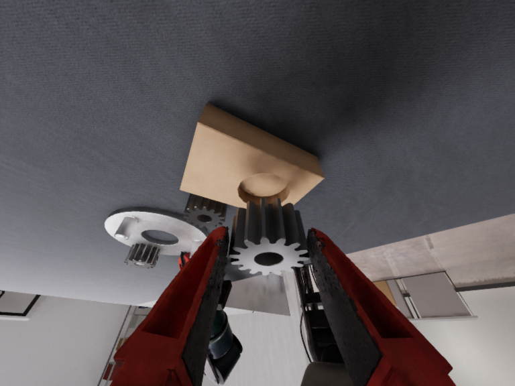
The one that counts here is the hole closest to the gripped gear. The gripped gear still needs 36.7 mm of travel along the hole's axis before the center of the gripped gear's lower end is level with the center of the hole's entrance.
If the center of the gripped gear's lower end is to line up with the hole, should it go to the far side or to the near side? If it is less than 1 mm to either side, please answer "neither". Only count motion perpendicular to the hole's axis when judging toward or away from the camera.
Far side
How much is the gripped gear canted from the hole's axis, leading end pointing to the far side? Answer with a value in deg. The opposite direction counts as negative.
6
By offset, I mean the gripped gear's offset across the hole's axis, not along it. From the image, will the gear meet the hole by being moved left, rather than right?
Yes
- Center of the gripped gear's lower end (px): (267, 220)
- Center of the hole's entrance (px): (263, 192)
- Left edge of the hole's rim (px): (237, 193)
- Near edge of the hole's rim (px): (263, 172)
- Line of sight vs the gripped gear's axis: 52°
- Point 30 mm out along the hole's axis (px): (264, 223)
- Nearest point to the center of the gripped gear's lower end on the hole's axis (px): (264, 231)
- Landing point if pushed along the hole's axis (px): (265, 179)
